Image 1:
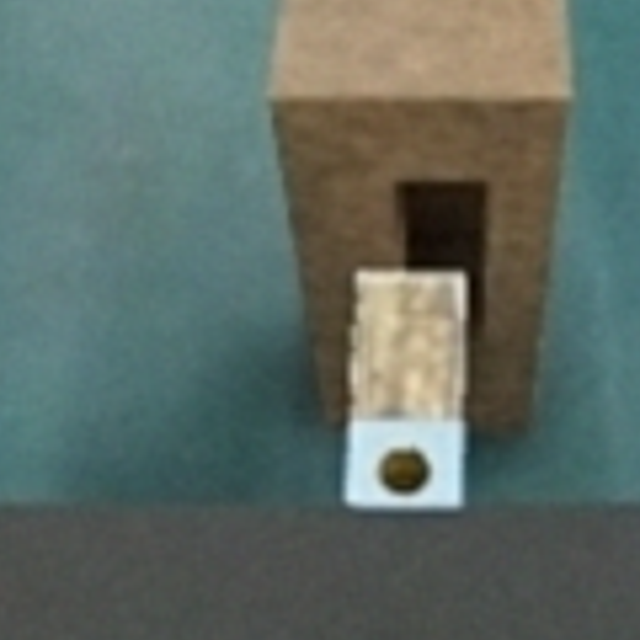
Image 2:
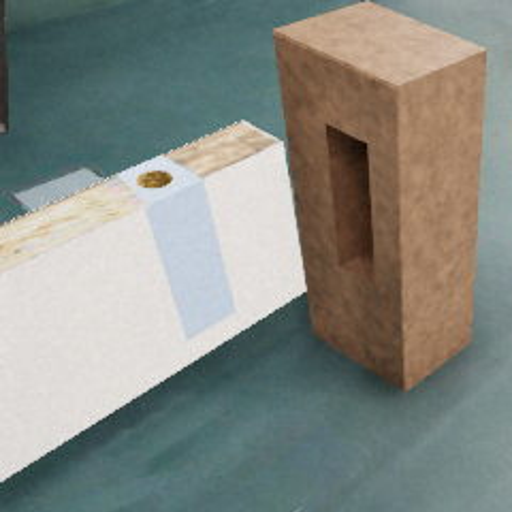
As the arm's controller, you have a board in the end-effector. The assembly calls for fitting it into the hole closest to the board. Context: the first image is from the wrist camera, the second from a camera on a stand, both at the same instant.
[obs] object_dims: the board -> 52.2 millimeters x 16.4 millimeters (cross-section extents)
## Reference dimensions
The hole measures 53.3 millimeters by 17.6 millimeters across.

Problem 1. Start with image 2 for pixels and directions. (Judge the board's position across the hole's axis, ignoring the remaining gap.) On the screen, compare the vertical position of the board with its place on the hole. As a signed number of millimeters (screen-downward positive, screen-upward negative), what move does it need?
+9.8 mm
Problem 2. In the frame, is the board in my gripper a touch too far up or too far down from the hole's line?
up
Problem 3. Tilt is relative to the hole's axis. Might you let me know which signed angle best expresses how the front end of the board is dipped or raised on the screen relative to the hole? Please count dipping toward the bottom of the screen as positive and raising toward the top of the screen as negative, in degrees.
-2°
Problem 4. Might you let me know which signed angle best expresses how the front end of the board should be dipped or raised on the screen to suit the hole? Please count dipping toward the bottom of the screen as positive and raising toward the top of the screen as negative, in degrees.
+2°
